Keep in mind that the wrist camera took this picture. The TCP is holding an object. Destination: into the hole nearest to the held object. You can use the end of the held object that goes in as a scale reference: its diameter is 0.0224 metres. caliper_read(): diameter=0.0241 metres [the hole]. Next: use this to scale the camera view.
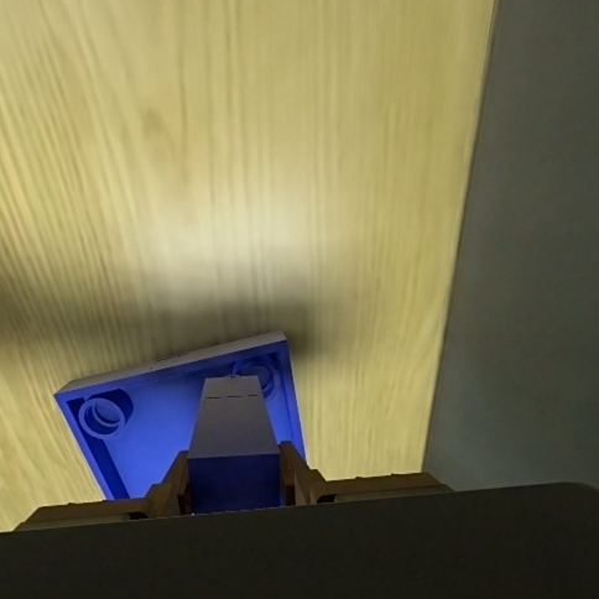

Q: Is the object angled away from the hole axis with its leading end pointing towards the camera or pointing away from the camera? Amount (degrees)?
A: Away, 3°
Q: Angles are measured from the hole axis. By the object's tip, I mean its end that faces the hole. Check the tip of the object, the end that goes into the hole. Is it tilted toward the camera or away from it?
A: Away from it
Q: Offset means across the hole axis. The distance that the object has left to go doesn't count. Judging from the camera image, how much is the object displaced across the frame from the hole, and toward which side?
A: 16.5 mm toward the left
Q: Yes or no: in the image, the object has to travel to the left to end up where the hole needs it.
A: No
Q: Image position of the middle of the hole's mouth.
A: (256,383)
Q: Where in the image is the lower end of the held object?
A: (232,389)
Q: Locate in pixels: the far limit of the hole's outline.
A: (258,400)
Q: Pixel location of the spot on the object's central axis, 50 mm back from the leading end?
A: (233,416)
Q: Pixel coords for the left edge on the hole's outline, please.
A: (238,386)
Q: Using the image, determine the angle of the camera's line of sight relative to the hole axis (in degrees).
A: 19°
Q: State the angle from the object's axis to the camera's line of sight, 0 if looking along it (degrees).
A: 16°
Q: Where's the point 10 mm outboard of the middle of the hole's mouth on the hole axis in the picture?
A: (258,388)
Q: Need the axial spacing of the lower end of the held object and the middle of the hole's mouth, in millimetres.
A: 9.7 mm
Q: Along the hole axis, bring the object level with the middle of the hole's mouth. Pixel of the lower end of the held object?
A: (232,384)
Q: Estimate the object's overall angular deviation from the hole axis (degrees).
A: 3°
